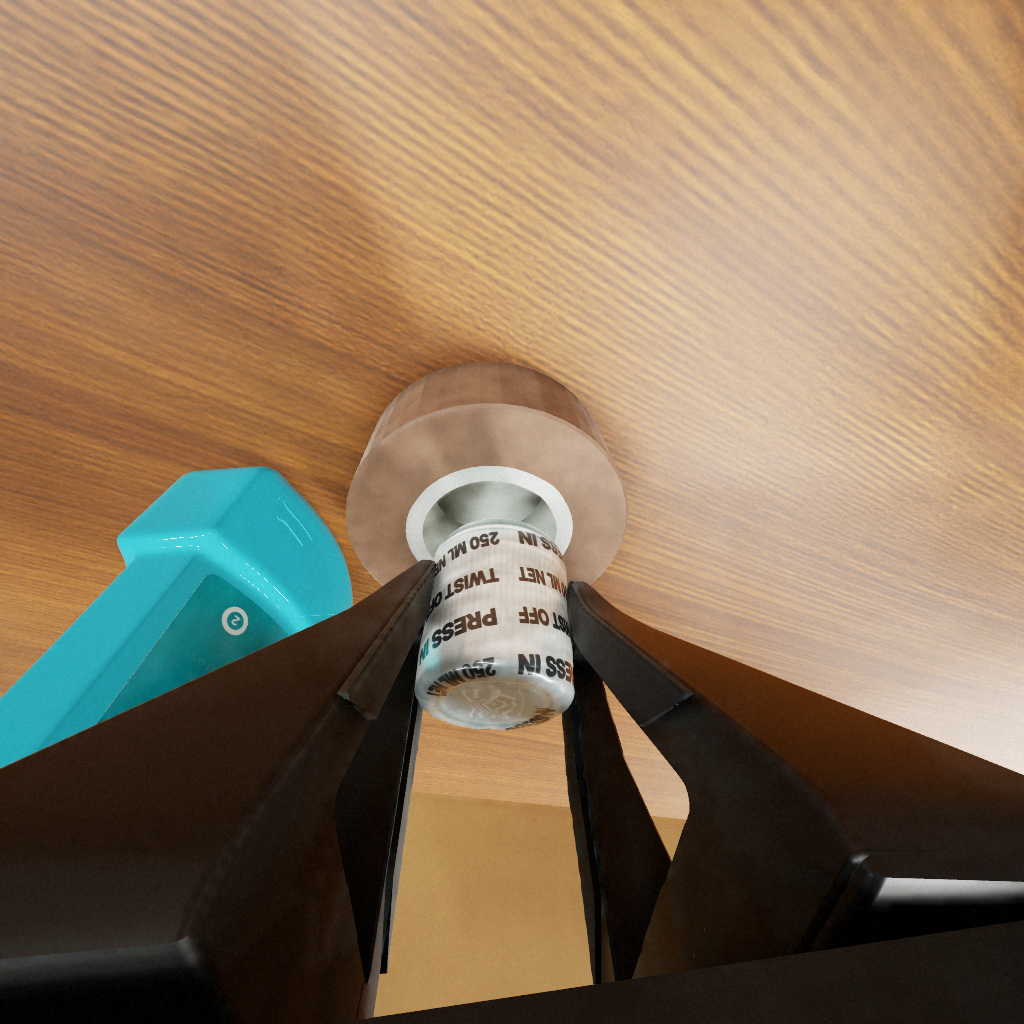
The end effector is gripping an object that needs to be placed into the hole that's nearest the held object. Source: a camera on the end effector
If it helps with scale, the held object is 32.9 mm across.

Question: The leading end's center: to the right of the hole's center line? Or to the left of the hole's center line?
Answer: right
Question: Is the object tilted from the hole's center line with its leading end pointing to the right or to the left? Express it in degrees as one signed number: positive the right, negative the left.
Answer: 3
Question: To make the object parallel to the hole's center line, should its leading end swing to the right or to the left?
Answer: left
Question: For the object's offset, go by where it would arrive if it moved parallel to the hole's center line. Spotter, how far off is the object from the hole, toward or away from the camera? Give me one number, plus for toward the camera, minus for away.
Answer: -5.3 mm
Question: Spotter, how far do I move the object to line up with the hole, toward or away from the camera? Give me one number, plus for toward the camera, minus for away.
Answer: +5.3 mm
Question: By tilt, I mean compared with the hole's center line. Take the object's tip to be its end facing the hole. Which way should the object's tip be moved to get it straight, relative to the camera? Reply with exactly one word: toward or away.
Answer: away
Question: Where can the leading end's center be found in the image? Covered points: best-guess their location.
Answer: (499, 558)
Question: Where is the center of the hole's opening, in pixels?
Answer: (490, 535)
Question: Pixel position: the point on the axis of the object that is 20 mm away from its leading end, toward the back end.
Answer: (497, 628)
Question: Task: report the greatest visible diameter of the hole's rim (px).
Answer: 134
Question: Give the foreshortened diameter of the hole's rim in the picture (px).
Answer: 99
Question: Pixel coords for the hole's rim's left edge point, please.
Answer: (422, 538)
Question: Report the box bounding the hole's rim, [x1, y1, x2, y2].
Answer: [422, 481, 556, 580]
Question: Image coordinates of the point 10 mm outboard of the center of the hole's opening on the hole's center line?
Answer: (490, 563)
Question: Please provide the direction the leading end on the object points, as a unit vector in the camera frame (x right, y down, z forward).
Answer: [0.00, -0.70, 0.72]
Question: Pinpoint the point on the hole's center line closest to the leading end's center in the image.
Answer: (490, 543)
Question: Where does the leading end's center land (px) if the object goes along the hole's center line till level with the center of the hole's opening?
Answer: (498, 550)
